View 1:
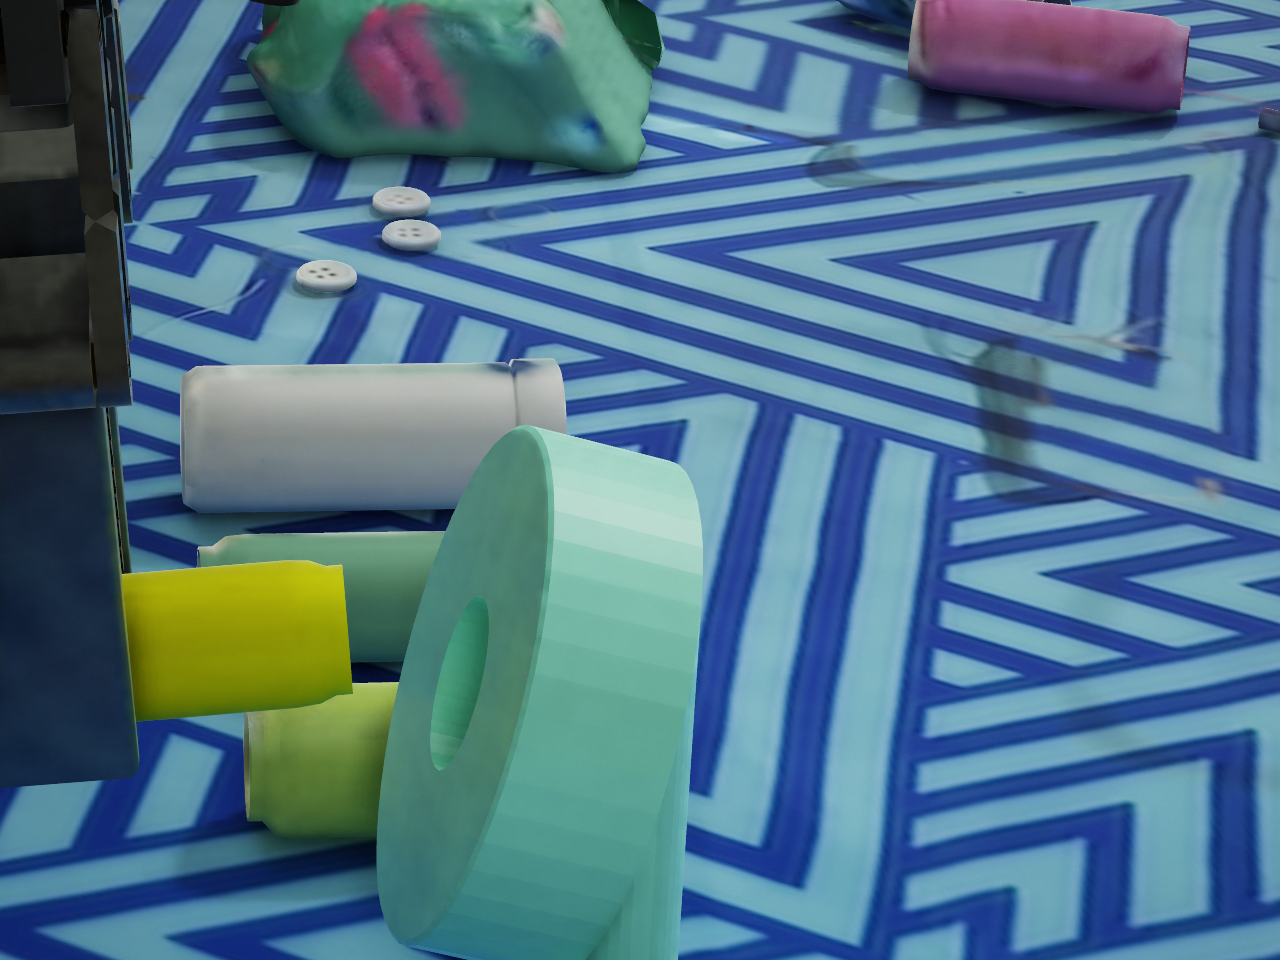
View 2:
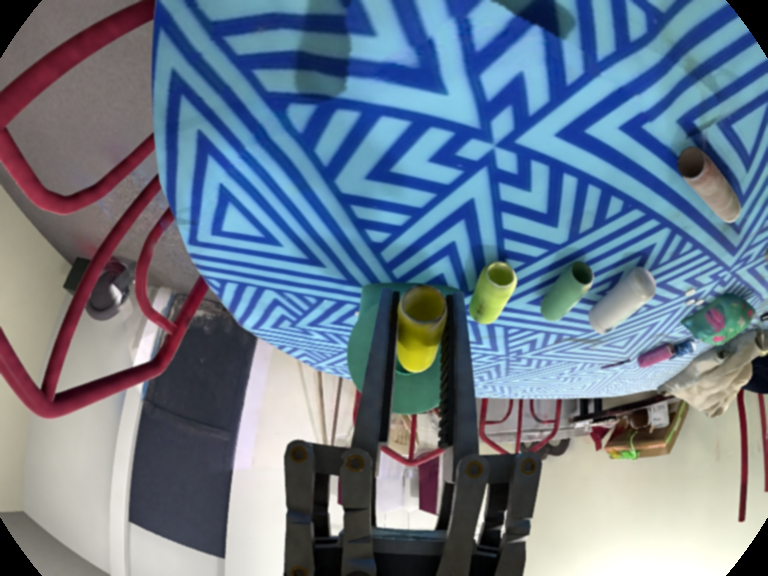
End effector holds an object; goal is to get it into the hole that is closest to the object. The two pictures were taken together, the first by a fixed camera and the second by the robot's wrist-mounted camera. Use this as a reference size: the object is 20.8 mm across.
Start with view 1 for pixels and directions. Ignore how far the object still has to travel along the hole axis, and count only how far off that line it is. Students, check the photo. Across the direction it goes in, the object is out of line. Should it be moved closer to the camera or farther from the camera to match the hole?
Closer
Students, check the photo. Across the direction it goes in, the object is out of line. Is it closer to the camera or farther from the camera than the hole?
Farther
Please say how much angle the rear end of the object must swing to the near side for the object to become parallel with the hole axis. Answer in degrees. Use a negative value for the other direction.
12
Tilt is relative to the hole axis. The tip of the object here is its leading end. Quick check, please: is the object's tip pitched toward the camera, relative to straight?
Yes
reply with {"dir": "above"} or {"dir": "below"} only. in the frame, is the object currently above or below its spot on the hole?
{"dir": "above"}
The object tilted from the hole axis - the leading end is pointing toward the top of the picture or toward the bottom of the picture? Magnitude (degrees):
up, 18°
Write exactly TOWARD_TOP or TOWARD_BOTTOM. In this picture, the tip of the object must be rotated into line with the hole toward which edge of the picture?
TOWARD_BOTTOM
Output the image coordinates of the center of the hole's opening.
(459, 682)
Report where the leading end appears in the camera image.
(347, 629)
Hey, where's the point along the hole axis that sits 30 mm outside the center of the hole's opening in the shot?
(254, 634)
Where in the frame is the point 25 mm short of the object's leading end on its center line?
(169, 644)
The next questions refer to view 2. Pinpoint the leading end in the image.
(415, 356)
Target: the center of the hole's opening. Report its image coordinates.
(406, 354)
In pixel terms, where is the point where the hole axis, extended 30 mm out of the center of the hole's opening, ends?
(404, 353)
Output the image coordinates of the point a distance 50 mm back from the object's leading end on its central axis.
(422, 312)
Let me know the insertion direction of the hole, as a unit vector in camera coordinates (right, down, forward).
[0.10, 0.22, 0.97]
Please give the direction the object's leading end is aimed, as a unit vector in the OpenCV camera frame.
[0.04, 0.56, 0.82]
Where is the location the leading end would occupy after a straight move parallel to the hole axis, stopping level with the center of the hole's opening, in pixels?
(415, 356)
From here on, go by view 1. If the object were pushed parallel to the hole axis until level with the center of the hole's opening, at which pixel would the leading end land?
(457, 655)
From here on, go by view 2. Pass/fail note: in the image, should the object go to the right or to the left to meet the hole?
To the left
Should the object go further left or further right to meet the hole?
left
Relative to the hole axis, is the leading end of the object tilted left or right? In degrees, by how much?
left, 3°
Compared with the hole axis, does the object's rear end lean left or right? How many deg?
right, 3°
